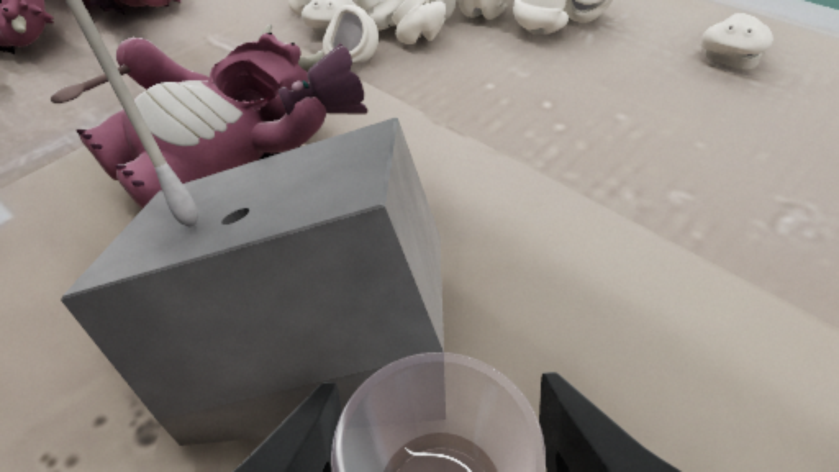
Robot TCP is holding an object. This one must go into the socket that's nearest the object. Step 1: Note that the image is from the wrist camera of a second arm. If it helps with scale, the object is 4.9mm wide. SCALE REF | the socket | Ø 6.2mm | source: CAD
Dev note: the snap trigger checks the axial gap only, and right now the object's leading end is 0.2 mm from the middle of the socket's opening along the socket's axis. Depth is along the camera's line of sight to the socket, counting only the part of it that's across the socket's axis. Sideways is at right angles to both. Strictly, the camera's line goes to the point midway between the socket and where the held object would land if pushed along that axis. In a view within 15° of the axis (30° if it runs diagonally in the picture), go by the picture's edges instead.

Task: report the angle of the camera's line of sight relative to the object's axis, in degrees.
77
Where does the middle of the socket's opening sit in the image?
(235, 216)
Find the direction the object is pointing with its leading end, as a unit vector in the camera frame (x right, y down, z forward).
[0.31, 0.87, 0.38]
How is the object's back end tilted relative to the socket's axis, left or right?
Right
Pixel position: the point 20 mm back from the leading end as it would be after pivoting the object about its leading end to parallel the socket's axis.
(141, 140)
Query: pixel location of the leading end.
(192, 226)
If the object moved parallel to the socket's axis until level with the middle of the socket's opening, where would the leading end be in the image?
(193, 227)
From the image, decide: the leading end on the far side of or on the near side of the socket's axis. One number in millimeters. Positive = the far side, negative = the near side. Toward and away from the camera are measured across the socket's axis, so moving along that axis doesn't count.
6
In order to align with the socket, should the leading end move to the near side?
Yes
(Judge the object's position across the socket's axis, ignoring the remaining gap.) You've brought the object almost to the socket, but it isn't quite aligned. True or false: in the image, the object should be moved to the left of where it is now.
False
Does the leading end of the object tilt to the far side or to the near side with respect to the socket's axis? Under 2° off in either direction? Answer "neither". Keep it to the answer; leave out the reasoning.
Near side
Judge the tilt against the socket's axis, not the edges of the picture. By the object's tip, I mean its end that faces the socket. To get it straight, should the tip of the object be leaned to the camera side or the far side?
Lean it 6° to the far side.
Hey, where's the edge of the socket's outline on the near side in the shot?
(238, 220)
